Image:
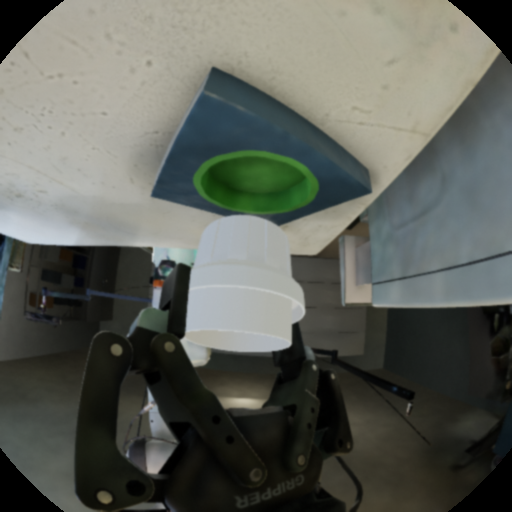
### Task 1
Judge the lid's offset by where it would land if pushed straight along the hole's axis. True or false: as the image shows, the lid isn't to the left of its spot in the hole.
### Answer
False

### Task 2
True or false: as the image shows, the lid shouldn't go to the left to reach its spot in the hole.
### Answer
True

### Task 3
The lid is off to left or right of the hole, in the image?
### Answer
Left

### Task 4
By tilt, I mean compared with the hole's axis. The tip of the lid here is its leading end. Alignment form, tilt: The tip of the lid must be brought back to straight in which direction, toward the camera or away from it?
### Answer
The tip must be brought back 21° toward the camera.

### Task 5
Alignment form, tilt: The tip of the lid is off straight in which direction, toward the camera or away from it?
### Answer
The tip is off straight by 21° away from the camera.

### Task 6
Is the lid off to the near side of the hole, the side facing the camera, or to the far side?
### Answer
far

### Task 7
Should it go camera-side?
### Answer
Yes.

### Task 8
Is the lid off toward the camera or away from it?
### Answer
away
